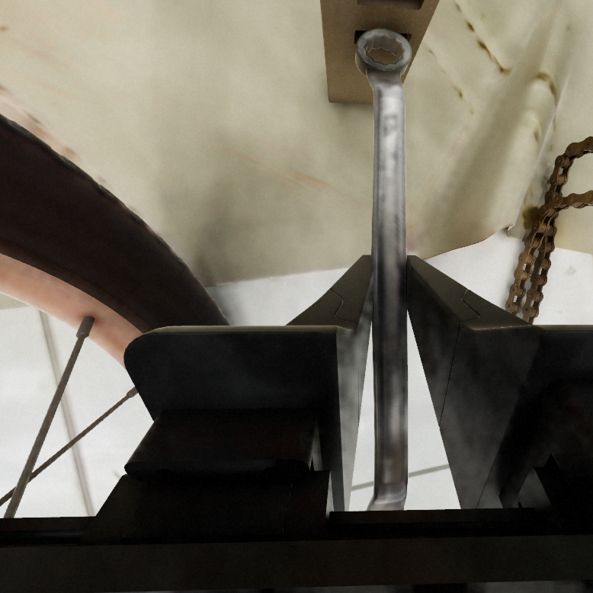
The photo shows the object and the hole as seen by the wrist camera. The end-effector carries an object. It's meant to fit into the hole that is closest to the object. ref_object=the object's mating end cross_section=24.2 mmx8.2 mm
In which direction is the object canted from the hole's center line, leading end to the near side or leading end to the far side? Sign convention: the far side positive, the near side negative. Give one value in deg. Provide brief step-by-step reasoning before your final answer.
Leading end at (382, 34)
50 mm back along its center line: (382, 144)
If it were straight, that would be at (382, 150)
The difference has a component of 4.8 px to the near side
At about 0.66 px/mm, that's 4.8 / 0.66 = 7.3 mm
Its back end leans asin(7.3 / 50) = 8° that way, so its leading end points to the far side
Answer: 8
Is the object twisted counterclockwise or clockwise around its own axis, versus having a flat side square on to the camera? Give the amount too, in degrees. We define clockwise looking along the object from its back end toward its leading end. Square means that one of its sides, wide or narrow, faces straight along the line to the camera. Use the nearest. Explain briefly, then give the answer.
Across its leading end, its midline runs from (368, 33) to (396, 36)
Square to the camera, that would run from (368, 35) to (397, 34)
So it's rolled about 10° clockwise
Answer: 10° clockwise
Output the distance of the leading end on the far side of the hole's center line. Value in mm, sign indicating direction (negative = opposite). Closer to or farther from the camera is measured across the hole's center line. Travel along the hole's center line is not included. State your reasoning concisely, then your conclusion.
Leading end at (382, 34), hole at (382, 39)
Gap along the axis ≈ 0.9 mm
Pushed straight in, it lands at (382, 32)
Its miss has a component of 6.6 px to the near side
Scale that way ≈ 1.53 px/mm
Offset = 6.6 / 1.53 = 4.3 mm
Answer: -4.3
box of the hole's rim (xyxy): [354, 29, 412, 47]
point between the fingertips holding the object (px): (384, 267)
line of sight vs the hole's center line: 57°
